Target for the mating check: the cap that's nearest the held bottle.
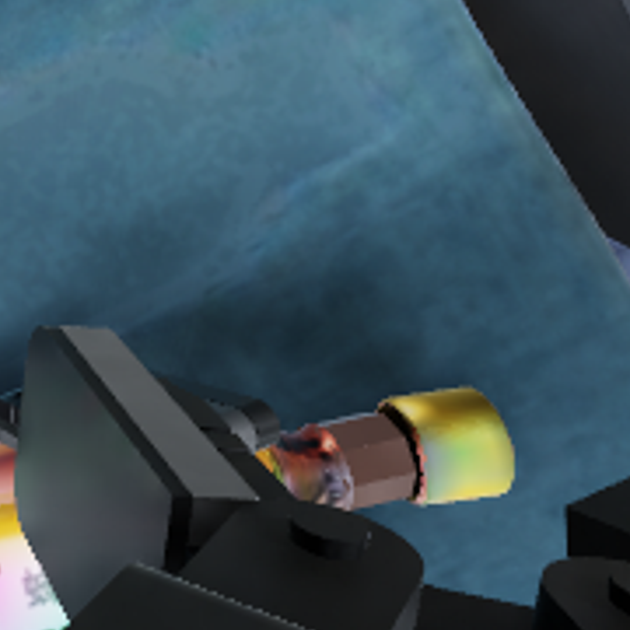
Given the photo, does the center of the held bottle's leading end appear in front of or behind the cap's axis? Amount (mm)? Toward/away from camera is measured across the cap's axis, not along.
Can't tell exactly from this view: somewhere between 12.0 mm in front and 0.0 mm. I'd look again from closer, or from another side.
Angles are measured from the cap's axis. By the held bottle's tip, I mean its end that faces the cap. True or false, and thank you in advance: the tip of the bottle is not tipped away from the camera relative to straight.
False
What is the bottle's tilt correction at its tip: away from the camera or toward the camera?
The tip needs 7° toward the camera.
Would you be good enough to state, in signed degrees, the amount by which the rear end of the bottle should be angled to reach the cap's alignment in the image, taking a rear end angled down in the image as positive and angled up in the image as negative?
-4°
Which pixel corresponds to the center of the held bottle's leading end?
(387, 453)
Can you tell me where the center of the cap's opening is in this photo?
(397, 452)
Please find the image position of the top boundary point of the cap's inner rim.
(383, 405)
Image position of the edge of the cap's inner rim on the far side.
(379, 454)
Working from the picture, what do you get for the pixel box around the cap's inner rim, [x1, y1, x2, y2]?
[375, 405, 422, 499]
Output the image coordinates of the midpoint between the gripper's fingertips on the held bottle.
(18, 507)
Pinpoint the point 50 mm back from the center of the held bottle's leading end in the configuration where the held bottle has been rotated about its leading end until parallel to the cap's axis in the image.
(224, 476)
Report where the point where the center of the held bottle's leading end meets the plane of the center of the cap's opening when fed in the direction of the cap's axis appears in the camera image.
(400, 452)
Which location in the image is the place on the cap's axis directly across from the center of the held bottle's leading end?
(384, 453)
